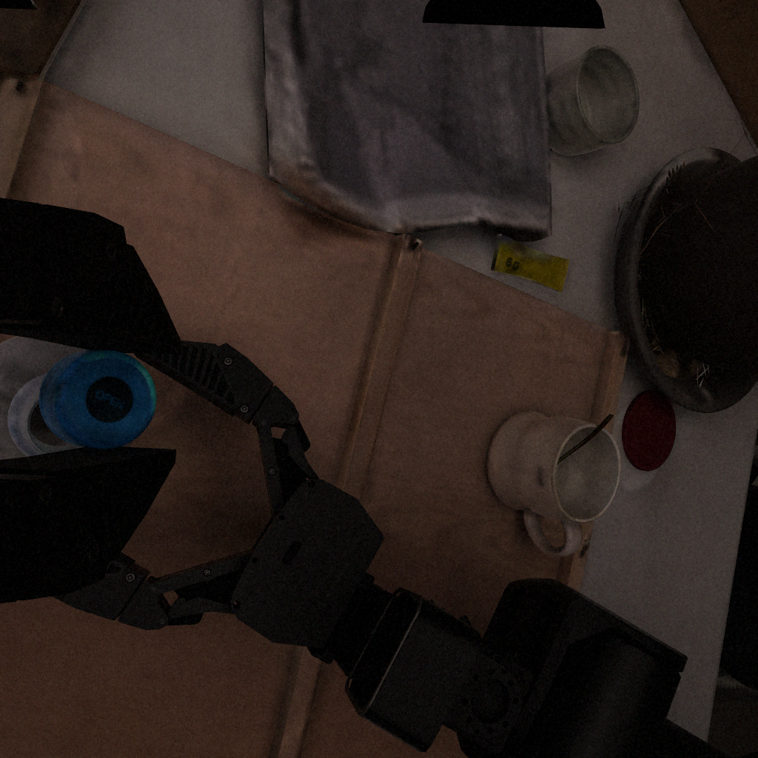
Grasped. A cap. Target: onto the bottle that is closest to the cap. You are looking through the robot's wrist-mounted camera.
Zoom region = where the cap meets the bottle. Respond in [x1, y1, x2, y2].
[0, 280, 210, 490]
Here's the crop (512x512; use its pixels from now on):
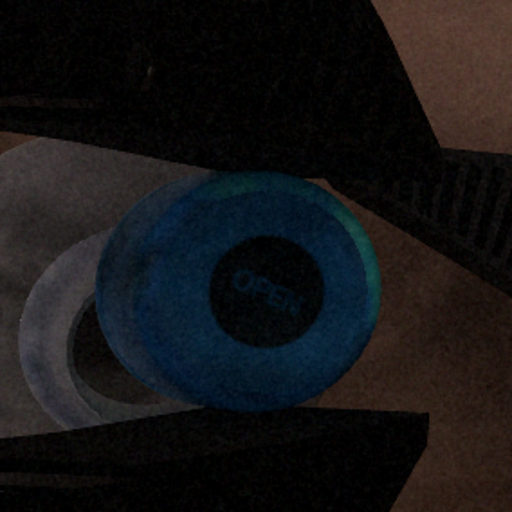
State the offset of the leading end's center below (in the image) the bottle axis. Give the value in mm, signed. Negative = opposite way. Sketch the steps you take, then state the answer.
Leading end at (222, 288), bottle at (162, 348)
Gap along the axis ≈ 10.9 mm
Pushed straight on, it lands at (211, 283)
Its miss has a component of 63.3 px toward the top of the picture
Scale that way ≈ 7.25 px/mm
Offset = 63.3 / 7.25 = 8.7 mm
=> -8.7
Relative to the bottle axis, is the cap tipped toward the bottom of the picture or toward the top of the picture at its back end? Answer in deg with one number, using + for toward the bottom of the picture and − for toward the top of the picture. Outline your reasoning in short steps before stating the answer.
Leading end at (222, 288)
10 mm back along its center line: (248, 290)
If it were straight, that would be at (232, 294)
The difference has a component of 2.9 px toward the top of the picture
At about 7.83 px/mm, that's 2.9 / 7.83 = 0.4 mm
Its back end leans asin(0.4 / 10) = 2° that way, so its leading end points toward the bottom of the picture
=> -2
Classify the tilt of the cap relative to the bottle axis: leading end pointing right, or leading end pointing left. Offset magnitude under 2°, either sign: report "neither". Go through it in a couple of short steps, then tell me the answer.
Leading end at (222, 288)
10 mm back along its center line: (248, 290)
If it were straight, that would be at (232, 294)
The difference has a component of 15.9 px right
At about 8.51 px/mm, that's 15.9 / 8.51 = 1.9 mm
Its back end leans asin(1.9 / 10) = 11° that way, so its leading end points left
=> left
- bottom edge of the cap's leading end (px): (226, 405)
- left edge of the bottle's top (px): (57, 354)
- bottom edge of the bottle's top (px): (164, 440)
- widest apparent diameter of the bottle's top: 203 px
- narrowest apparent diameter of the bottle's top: 180 px
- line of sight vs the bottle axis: 8°
